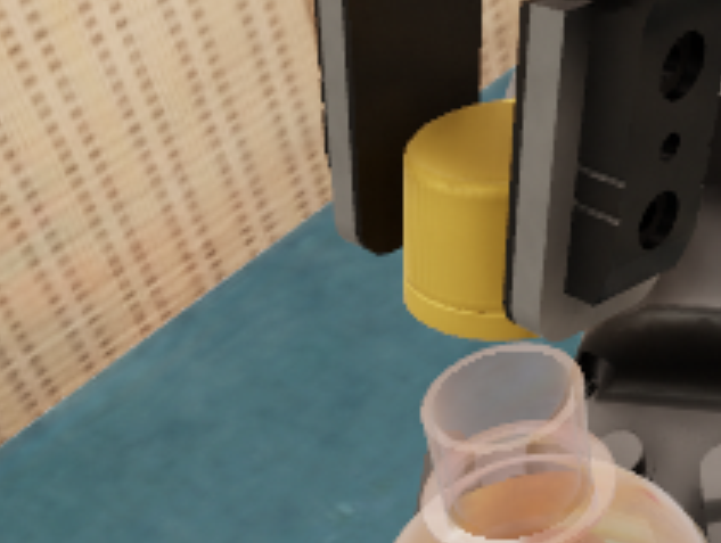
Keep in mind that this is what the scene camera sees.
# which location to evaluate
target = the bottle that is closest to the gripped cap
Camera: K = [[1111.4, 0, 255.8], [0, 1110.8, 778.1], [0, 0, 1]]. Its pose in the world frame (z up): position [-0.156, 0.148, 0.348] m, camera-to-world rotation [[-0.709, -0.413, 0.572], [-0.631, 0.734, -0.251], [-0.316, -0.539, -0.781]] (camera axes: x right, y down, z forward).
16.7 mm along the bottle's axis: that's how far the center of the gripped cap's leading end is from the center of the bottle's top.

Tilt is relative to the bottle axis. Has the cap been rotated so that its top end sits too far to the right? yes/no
yes
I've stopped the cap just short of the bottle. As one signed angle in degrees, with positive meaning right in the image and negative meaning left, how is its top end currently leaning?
11°
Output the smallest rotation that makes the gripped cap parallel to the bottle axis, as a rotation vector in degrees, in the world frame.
[-12, 5, 0]
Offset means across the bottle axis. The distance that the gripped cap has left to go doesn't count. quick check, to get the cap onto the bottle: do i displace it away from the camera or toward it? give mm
toward the camera, 2.3 mm
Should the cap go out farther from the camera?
No
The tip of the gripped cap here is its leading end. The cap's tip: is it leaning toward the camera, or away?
toward
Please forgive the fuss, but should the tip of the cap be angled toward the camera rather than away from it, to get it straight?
No
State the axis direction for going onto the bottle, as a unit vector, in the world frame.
[0.00, 0.00, -1.00]
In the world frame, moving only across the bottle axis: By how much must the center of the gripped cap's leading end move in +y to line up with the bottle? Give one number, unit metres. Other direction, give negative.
+0.0043
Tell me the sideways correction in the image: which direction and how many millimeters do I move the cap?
Left, 3.9 mm
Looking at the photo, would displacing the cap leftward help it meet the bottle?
Yes
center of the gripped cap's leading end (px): (509, 286)
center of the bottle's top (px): (500, 395)
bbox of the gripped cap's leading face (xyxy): [403, 238, 617, 340]
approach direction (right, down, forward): [0.32, 0.54, 0.78]
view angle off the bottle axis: 52°
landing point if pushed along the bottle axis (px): (523, 380)
